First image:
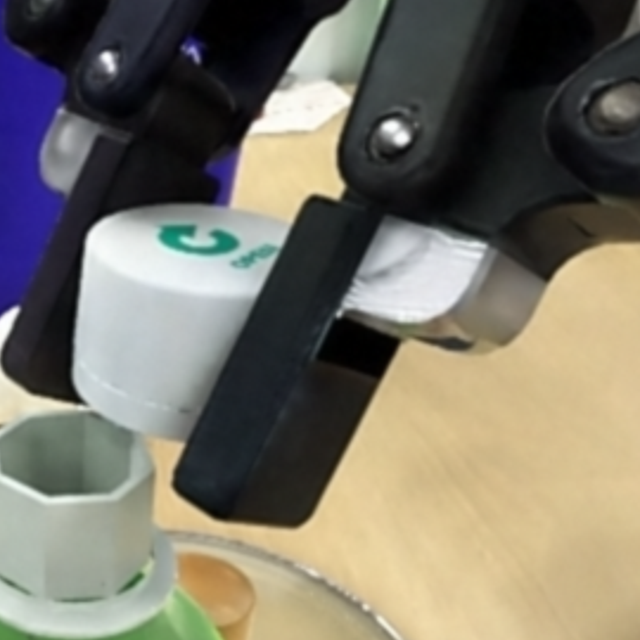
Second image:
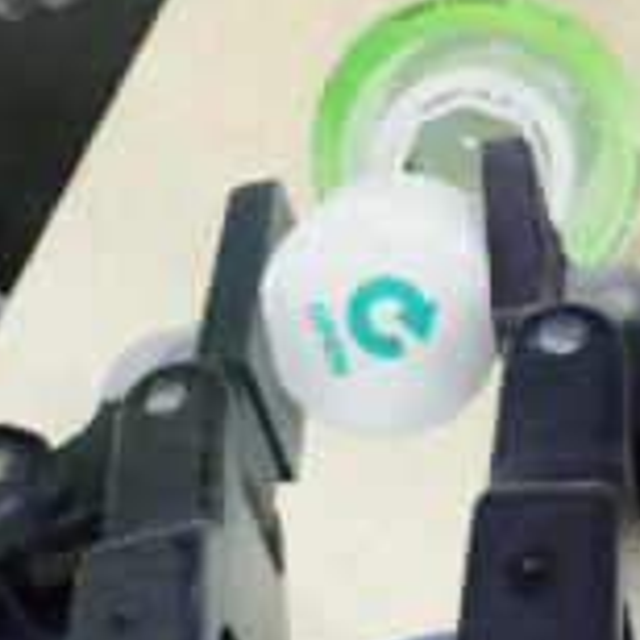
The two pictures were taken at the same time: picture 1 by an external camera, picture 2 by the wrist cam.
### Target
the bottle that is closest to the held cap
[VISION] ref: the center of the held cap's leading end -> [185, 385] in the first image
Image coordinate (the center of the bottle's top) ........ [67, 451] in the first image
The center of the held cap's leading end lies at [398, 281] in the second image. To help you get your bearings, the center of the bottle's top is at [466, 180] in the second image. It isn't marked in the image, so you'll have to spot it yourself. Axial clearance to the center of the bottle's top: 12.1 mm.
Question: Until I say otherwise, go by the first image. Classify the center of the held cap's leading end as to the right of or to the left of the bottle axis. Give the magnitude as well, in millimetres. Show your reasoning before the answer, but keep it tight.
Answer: Leading end at [185, 385], bottle at [67, 451]
Gap along the axis ≈ 12.1 mm
Pushed straight on, it lands at [179, 460]
Its miss has a component of 111.9 px right
Scale that way ≈ 7.28 px/mm
Offset = 111.9 / 7.28 = 15.4 mm
=> right, 15.4 mm
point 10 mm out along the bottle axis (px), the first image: [68, 391]
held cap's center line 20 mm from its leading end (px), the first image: [205, 246]
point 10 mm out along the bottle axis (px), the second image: [464, 186]
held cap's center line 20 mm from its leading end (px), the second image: [379, 318]
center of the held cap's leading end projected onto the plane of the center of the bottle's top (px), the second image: [406, 267]

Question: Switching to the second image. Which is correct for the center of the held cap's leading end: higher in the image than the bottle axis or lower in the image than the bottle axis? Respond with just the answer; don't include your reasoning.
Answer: lower
